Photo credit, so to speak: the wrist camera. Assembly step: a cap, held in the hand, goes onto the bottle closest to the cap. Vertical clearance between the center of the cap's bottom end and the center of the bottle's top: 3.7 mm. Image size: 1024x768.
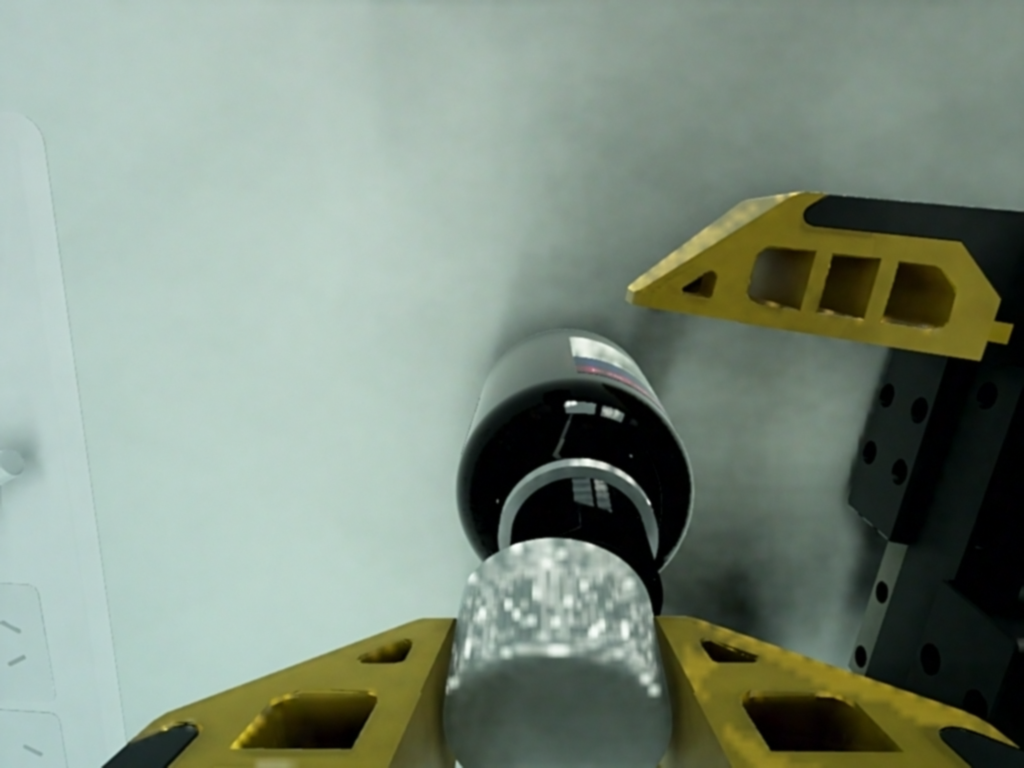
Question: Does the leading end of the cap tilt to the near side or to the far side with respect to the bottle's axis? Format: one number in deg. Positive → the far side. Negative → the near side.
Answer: -9

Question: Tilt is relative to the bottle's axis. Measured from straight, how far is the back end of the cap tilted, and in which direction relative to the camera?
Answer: 9°, away from the camera

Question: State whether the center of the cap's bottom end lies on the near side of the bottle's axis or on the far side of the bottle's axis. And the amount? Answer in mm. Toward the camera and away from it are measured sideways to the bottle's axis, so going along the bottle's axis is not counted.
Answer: Far side, 0.3 mm

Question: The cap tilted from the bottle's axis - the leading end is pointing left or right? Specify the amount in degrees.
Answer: Right, 1°

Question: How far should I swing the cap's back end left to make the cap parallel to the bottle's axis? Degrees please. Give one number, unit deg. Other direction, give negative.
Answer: -1

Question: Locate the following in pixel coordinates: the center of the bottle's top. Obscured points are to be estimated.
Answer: x=583, y=598

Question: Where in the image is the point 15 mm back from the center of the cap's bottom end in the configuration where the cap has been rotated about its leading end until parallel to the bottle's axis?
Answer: x=556, y=688

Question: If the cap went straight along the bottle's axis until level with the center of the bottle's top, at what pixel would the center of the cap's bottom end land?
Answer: x=553, y=601

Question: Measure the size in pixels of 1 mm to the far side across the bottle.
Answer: 6.0

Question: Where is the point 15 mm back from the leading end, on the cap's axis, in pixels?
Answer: x=556, y=703
